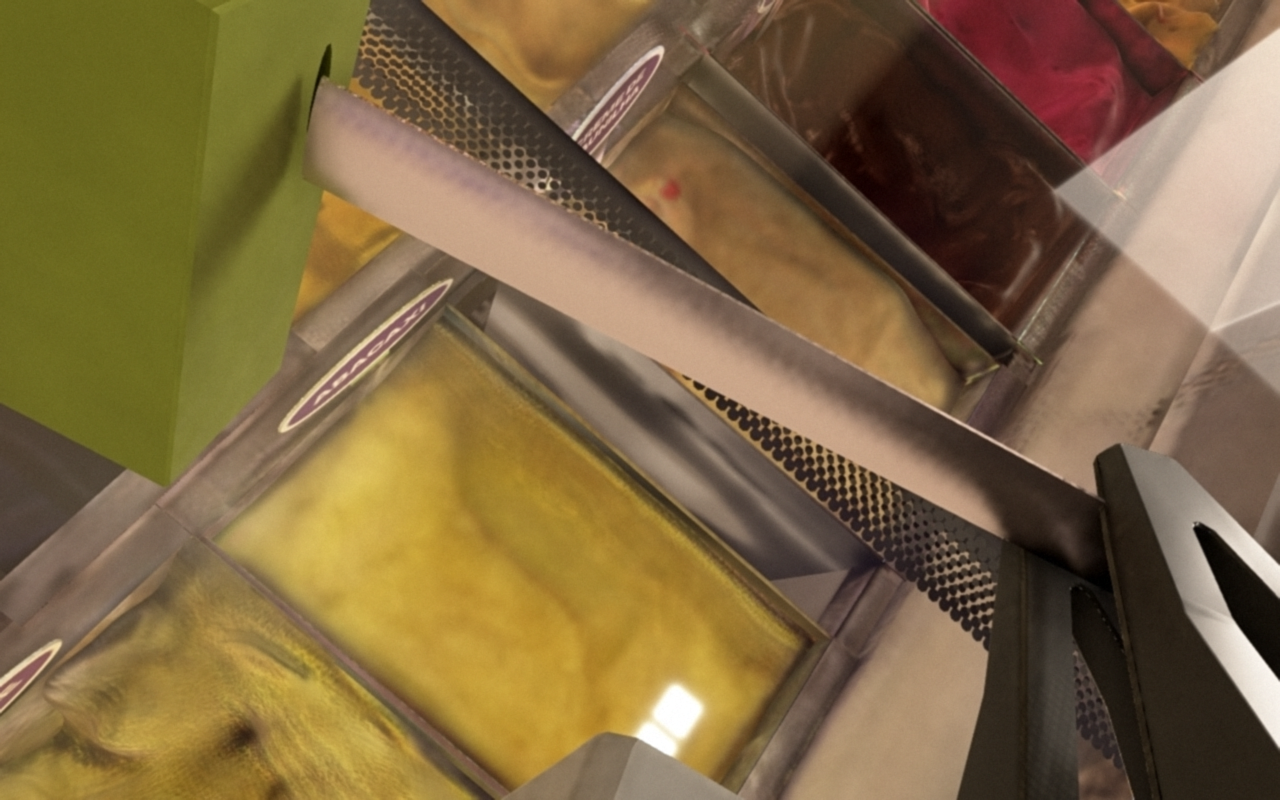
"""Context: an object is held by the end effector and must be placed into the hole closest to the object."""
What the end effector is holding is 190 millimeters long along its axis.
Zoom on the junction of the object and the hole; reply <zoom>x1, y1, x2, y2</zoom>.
<zoom>180, 0, 820, 640</zoom>
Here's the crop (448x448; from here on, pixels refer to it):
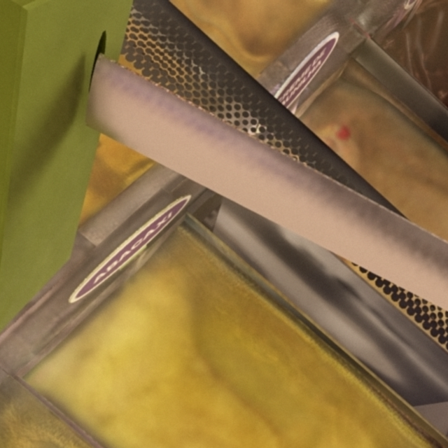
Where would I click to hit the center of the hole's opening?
x=96, y=70
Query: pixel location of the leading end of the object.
x=92, y=90
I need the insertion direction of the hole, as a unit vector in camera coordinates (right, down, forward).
[-0.85, -0.50, -0.14]
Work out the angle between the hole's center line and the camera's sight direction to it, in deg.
70 deg
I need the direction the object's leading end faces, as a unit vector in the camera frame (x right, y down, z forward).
[-0.88, -0.44, -0.20]
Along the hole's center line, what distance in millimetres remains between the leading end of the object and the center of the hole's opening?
2 mm
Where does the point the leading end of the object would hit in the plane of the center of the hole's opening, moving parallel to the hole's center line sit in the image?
x=81, y=84
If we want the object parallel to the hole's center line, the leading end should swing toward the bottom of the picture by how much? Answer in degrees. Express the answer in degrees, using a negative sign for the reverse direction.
-3
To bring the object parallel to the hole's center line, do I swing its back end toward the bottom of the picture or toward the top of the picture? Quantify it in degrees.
down, 3 deg
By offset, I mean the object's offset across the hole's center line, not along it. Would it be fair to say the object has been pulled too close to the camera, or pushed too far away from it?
pulled
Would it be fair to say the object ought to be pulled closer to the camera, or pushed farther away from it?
pushed
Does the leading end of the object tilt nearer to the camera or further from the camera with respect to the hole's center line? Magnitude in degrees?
nearer, 4 deg
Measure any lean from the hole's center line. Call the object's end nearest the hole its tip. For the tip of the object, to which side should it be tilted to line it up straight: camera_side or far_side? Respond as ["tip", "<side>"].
["tip", "far_side"]
